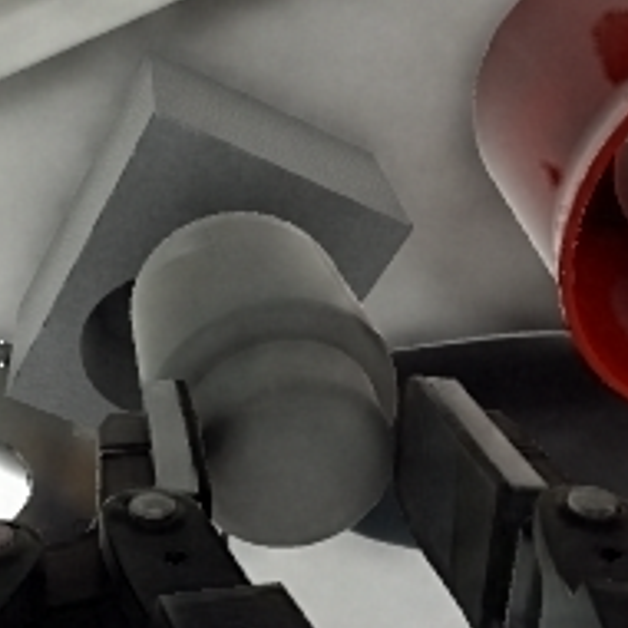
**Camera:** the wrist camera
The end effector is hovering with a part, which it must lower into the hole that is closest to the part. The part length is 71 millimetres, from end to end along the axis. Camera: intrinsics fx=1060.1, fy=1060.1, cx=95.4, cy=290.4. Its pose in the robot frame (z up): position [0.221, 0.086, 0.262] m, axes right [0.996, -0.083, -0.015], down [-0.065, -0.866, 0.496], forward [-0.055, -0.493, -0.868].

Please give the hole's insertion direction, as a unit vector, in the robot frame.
[0.00, 0.00, -1.00]
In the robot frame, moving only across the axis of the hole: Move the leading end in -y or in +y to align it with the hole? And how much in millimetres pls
-y, 24.0 mm
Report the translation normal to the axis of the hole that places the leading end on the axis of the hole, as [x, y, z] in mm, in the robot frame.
[-13.0, -24.0, 0.0]
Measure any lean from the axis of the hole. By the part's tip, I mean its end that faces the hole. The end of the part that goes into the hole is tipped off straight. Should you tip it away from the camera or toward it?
toward
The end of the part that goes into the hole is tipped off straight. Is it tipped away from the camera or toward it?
away
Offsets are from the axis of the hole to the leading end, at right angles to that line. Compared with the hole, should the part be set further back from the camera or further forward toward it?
Further back
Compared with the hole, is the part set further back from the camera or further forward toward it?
Further forward
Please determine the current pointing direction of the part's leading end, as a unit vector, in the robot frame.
[-0.04, -0.18, -0.98]
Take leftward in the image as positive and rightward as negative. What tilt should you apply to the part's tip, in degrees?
-3°
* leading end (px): [233, 302]
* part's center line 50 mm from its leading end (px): [273, 402]
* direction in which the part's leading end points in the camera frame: [-0.01, -0.33, 0.94]
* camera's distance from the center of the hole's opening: 25.9 cm
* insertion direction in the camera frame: [0.02, -0.50, 0.87]
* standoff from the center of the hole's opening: 20.8 mm
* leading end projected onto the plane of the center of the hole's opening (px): [224, 257]
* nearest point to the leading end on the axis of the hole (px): [177, 397]
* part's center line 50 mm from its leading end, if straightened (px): [261, 448]
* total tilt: 11°
